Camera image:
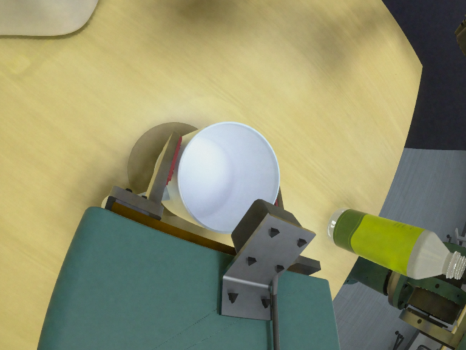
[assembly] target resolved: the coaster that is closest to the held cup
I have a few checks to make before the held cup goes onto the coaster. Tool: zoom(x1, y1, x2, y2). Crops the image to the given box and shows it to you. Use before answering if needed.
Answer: zoom(90, 20, 340, 270)
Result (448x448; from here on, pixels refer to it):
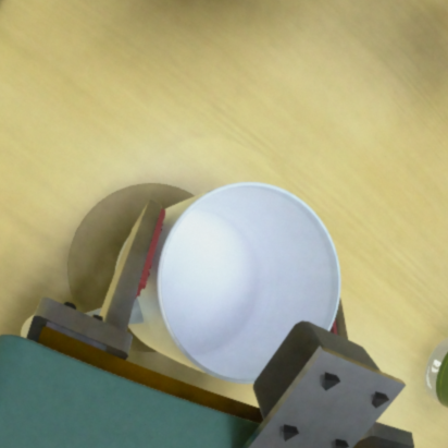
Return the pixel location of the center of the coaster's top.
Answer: [152, 268]
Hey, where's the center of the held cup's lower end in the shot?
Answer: [188, 282]
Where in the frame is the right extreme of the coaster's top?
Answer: [233, 266]
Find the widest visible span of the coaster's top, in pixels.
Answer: 170
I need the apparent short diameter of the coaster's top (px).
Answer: 165
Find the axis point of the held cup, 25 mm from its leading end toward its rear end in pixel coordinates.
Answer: [202, 282]
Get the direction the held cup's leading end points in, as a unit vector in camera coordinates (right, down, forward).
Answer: [-0.43, 0.00, 0.90]
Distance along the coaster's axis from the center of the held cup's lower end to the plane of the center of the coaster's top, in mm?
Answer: Can't tell exactly from nearly end-on: about 0 to 20 mm. A look from the side would settle it.
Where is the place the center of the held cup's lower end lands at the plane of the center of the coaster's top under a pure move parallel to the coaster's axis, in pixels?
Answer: [183, 279]
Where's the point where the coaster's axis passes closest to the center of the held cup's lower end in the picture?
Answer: [156, 270]
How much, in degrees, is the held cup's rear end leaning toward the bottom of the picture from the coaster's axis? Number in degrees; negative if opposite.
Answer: -6
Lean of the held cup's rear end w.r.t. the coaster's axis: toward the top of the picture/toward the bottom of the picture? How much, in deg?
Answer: 6° up
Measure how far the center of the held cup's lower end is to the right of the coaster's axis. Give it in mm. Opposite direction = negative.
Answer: 18.7
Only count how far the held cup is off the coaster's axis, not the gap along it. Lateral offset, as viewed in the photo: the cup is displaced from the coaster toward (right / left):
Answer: Right
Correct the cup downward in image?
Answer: No
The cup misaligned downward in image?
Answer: Yes
